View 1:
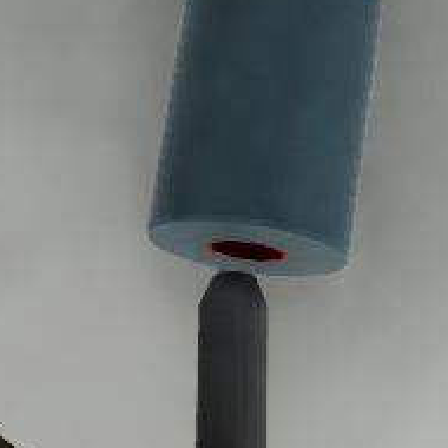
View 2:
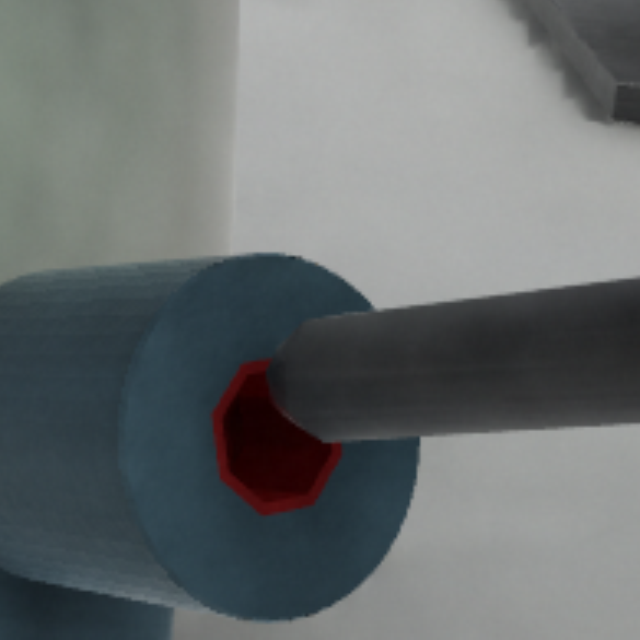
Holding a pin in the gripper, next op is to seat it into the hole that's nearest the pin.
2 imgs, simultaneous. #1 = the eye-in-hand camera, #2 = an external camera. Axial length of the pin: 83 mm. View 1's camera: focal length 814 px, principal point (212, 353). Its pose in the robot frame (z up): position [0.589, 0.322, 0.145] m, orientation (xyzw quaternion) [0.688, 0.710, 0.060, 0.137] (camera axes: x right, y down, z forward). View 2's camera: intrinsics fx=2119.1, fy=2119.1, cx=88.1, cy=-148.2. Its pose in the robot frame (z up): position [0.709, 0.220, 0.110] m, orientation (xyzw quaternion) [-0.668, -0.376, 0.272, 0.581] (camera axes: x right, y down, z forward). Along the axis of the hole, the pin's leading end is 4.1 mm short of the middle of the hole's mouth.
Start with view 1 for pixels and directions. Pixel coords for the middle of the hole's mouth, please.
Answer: (246, 251)

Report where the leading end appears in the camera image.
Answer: (234, 276)

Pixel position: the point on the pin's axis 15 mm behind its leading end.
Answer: (232, 401)

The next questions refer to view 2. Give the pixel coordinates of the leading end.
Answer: (293, 381)

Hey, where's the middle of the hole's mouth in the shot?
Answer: (278, 434)

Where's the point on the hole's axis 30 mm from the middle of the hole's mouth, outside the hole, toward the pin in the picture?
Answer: (561, 449)

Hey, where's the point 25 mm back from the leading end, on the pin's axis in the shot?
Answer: (566, 355)

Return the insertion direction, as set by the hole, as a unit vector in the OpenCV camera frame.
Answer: [-0.48, 0.21, 0.86]

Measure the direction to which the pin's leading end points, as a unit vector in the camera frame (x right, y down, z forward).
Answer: [-0.58, 0.25, 0.77]

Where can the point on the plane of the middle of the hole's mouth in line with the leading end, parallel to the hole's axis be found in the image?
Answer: (260, 381)

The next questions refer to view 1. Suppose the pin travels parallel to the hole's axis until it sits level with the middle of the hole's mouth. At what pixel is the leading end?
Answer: (239, 242)

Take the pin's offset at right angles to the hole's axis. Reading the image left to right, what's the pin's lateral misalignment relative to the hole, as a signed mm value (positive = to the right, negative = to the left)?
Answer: -1 mm

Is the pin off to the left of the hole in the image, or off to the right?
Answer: It's off to the left.

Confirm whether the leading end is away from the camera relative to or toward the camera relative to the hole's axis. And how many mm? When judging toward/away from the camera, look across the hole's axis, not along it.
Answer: Toward, 4 mm

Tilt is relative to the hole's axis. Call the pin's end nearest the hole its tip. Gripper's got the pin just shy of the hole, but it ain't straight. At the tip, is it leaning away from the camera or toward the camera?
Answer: Away

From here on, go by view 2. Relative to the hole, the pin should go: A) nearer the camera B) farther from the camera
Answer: B

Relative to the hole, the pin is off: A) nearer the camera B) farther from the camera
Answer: A
